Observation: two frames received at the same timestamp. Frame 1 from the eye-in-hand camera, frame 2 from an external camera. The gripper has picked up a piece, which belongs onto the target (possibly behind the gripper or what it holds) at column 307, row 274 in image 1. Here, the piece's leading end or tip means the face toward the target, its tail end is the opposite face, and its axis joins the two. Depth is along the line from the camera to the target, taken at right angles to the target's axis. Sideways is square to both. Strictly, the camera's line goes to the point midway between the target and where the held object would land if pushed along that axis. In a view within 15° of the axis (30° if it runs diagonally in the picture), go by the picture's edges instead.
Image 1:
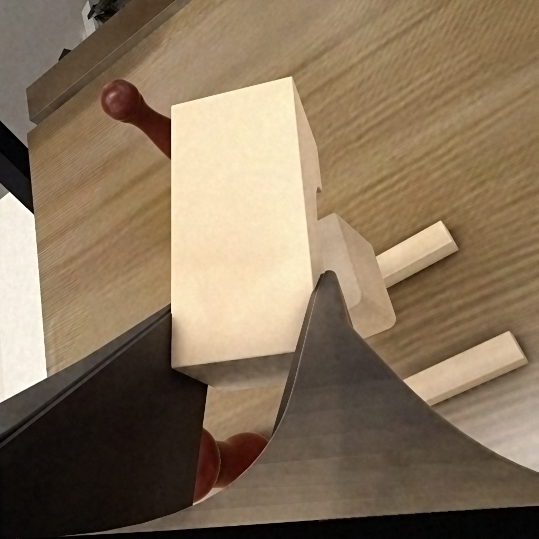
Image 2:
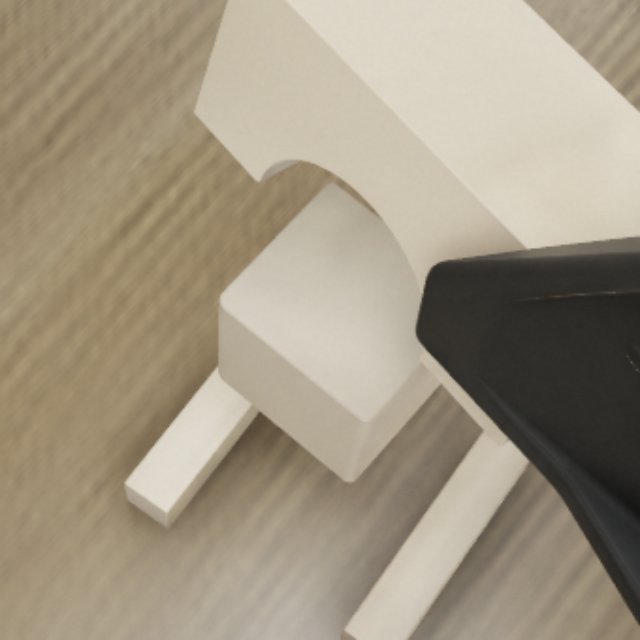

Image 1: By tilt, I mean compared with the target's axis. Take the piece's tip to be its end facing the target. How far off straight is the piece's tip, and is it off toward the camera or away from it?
11.6°, away from the camera
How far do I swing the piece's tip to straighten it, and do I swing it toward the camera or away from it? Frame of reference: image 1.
11.6°, toward the camera
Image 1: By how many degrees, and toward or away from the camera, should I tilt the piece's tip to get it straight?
11.6 degrees, toward the camera.
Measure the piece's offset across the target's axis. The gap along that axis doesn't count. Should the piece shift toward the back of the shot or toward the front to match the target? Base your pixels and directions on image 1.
Toward the back
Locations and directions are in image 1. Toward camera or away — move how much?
6.7 mm away from the camera.
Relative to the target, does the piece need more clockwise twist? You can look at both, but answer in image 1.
No.
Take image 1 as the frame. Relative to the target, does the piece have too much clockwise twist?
Yes.
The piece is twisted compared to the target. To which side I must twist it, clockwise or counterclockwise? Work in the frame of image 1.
Counterclockwise
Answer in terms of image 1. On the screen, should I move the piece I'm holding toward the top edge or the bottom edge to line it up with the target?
top
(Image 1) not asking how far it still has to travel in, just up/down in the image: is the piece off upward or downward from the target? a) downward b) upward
a
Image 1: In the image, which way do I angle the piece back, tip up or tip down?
Tip up
